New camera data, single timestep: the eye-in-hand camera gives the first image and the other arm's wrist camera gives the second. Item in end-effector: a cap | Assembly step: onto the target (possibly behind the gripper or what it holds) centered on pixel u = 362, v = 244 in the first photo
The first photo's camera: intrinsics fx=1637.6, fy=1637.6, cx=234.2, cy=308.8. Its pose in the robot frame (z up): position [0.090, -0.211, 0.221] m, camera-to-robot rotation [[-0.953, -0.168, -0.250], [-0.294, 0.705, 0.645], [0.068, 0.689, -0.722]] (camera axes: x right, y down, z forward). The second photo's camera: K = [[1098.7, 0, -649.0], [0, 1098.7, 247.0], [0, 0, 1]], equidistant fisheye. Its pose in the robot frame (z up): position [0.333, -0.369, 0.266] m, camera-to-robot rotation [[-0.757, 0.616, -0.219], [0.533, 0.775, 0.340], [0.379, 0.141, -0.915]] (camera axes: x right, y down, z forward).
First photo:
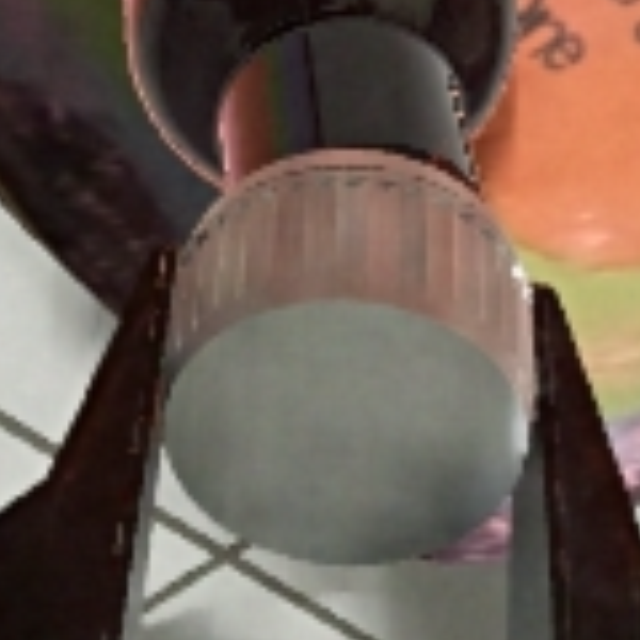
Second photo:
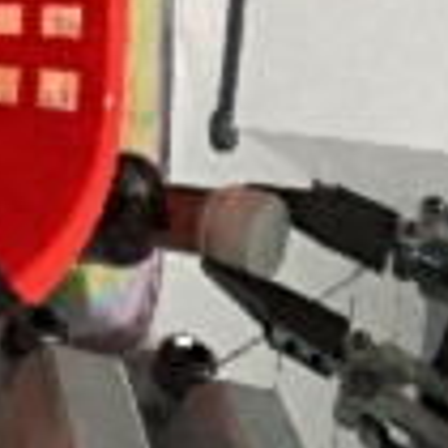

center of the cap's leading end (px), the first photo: (350, 288)
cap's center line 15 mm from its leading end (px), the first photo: (345, 395)
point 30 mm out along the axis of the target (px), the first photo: (408, 484)
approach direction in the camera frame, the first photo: [-0.07, -0.69, 0.72]
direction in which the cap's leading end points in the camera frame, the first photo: [0.08, -0.63, 0.78]
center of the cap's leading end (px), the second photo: (221, 229)
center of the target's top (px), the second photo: (208, 222)
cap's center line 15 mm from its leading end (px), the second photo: (254, 238)
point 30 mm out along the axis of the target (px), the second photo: (282, 234)
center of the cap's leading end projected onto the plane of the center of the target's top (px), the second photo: (206, 227)
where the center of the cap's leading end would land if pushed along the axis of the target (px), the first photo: (342, 246)

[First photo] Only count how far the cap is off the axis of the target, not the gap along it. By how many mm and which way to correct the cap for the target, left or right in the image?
1.9 mm right

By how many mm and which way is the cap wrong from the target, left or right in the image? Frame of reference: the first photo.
1.9 mm left

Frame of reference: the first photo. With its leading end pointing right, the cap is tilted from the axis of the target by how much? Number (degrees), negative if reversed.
8

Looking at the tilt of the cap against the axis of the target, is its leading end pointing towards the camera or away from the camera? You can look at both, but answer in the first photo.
away

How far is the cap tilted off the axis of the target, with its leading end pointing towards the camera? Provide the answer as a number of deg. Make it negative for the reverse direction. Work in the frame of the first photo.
-6

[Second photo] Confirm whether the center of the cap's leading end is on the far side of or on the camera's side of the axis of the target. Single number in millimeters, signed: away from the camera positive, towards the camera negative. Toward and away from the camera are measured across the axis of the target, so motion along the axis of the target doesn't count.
-0.9
